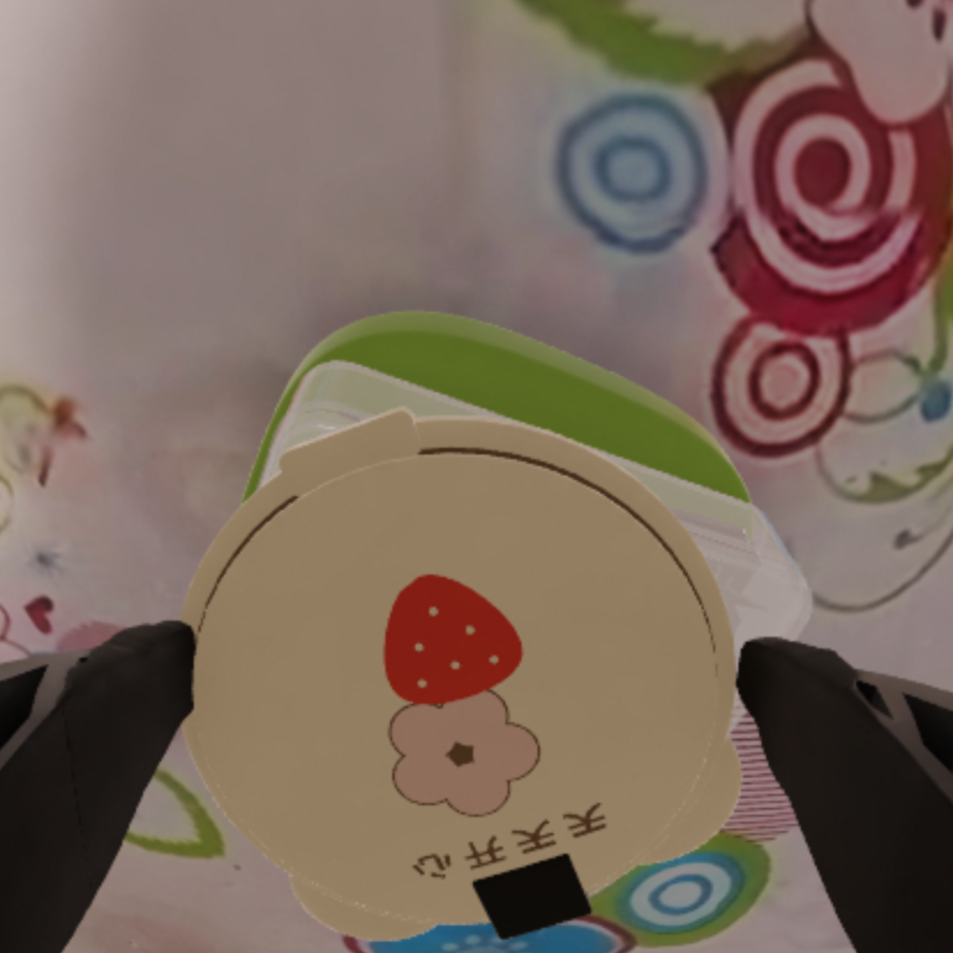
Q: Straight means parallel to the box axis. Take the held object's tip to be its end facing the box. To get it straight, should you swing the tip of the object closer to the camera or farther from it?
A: closer
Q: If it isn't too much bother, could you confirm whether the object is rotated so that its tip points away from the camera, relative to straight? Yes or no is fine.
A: Yes
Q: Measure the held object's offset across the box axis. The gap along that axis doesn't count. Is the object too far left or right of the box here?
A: left
